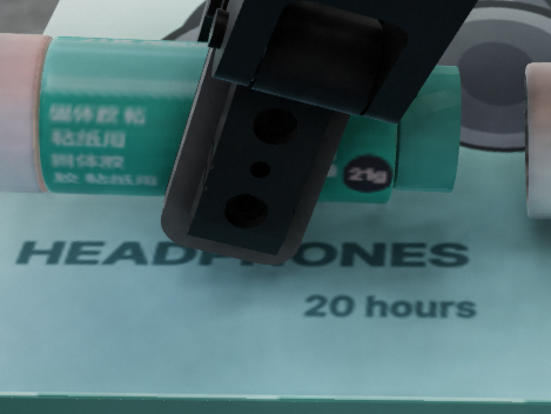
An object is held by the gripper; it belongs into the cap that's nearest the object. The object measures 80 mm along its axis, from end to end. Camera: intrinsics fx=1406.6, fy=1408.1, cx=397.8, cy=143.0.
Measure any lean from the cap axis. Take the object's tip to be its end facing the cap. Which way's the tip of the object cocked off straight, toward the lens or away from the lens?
Away
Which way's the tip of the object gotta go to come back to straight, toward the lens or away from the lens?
Toward
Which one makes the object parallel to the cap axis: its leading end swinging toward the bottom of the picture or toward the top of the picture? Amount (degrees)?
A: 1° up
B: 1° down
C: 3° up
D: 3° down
C
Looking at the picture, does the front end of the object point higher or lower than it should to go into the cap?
lower
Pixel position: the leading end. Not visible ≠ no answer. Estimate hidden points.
(454, 129)
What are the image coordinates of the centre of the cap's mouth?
(526, 141)
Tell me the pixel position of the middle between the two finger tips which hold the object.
(241, 148)
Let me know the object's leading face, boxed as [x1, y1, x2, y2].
[446, 66, 461, 192]
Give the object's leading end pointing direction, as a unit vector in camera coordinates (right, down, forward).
[1.00, 0.04, 0.07]
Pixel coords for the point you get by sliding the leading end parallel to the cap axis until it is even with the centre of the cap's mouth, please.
(526, 128)
